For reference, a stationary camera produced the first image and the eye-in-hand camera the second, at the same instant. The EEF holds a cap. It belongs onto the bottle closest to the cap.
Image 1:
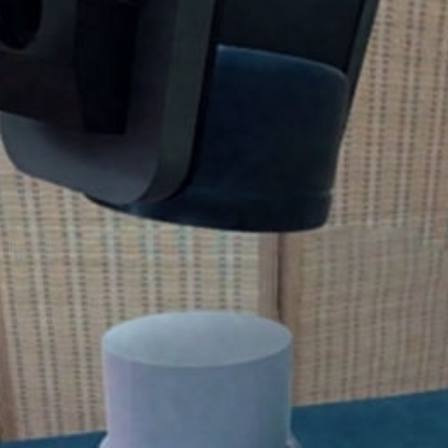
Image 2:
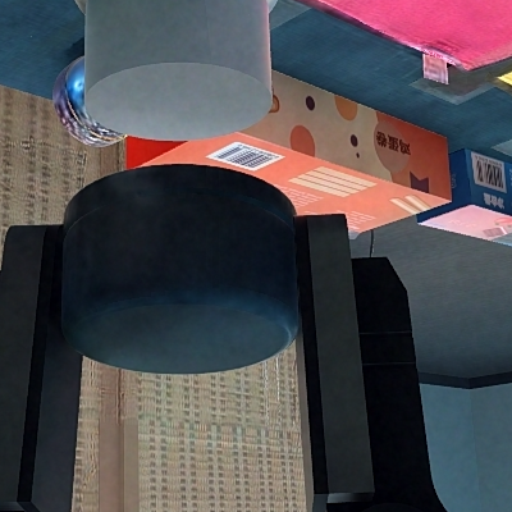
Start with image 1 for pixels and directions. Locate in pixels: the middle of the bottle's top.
[196, 333]

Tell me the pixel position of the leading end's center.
[205, 206]

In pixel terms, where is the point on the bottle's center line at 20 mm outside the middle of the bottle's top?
[195, 189]

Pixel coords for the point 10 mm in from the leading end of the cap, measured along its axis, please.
[215, 126]

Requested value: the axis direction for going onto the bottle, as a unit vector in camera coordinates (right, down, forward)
[0.01, 0.96, 0.27]

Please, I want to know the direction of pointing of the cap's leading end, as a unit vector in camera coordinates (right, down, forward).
[-0.12, 0.93, 0.35]

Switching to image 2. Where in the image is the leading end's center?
[181, 219]

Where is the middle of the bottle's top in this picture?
[178, 106]

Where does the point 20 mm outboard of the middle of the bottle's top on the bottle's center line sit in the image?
[180, 239]

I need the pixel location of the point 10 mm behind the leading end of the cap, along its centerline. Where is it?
[181, 287]

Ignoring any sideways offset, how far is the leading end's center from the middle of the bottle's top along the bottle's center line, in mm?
17.8 mm

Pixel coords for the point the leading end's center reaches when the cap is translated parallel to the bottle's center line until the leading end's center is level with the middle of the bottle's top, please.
[179, 101]

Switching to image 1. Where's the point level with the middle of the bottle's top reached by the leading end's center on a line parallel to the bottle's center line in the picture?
[206, 335]

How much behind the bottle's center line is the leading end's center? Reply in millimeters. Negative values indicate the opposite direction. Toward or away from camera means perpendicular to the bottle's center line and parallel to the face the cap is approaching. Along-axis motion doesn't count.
-1.2

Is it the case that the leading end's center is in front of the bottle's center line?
Yes

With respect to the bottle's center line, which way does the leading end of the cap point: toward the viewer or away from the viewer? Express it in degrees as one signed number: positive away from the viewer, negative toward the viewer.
+4.6

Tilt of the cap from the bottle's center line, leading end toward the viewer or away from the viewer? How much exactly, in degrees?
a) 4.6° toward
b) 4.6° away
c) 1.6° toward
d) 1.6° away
b

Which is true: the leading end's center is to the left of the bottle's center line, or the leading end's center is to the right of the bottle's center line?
Right

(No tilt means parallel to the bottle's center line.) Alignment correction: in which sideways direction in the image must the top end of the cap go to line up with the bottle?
Left

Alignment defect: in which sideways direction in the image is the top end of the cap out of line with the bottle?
Right

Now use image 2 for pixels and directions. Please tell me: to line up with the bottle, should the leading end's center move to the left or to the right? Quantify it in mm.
0.1 mm left
